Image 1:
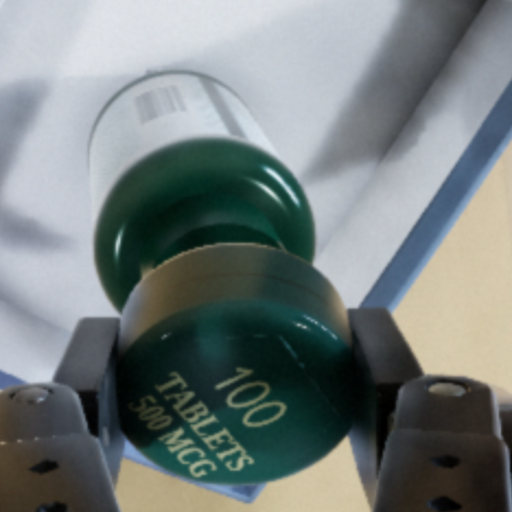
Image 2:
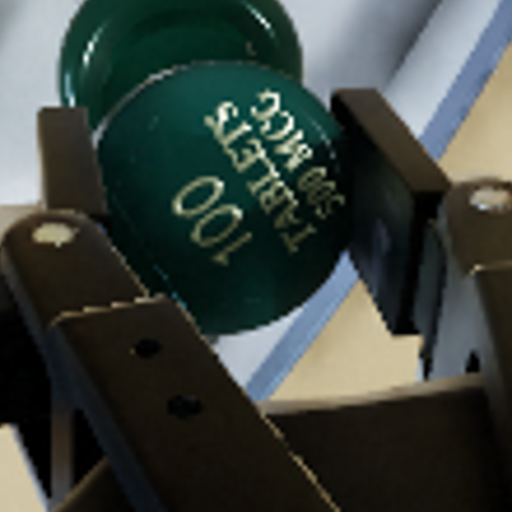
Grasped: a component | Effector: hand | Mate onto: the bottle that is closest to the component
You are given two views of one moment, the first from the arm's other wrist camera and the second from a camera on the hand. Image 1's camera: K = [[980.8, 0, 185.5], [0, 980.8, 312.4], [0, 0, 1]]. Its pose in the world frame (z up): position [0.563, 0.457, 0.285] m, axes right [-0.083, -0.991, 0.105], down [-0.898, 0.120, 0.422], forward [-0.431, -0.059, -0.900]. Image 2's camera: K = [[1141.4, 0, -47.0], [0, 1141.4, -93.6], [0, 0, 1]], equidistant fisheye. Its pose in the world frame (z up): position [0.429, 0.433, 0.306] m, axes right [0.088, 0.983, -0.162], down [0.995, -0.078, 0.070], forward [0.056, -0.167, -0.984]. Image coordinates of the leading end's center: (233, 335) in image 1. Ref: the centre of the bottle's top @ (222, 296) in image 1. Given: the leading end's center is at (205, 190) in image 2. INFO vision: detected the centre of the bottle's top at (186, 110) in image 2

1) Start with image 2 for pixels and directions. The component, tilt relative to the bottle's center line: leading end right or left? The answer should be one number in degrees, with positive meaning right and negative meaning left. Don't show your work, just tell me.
-9

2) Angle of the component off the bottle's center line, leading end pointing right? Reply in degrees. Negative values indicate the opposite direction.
-9

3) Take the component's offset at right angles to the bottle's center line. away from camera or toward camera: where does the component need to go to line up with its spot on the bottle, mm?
toward camera, 5.9 mm

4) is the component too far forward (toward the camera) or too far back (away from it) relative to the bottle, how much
too far back, 5.9 mm

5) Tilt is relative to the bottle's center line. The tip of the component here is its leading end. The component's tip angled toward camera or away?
away

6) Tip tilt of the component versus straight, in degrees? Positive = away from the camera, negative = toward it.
+12°

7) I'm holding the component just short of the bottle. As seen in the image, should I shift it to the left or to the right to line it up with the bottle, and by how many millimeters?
To the left, 1.1 mm

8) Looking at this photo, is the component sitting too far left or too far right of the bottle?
It's sitting too far right.

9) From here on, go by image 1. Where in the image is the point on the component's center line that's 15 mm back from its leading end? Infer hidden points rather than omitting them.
(236, 395)

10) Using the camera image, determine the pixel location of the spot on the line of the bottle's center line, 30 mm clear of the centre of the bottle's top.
(245, 366)

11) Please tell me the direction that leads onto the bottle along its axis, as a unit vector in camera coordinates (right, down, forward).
[-0.10, -0.42, 0.90]

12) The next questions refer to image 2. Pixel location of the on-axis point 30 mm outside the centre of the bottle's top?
(193, 158)

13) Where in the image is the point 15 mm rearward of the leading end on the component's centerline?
(222, 199)

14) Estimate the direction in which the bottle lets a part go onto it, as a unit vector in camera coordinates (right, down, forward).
[0.16, -0.07, 0.98]

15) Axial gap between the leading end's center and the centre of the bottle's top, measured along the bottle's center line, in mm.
28.9 mm

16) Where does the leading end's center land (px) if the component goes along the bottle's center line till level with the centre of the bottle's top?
(197, 140)

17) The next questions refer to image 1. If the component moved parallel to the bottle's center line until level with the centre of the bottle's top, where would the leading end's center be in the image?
(211, 271)
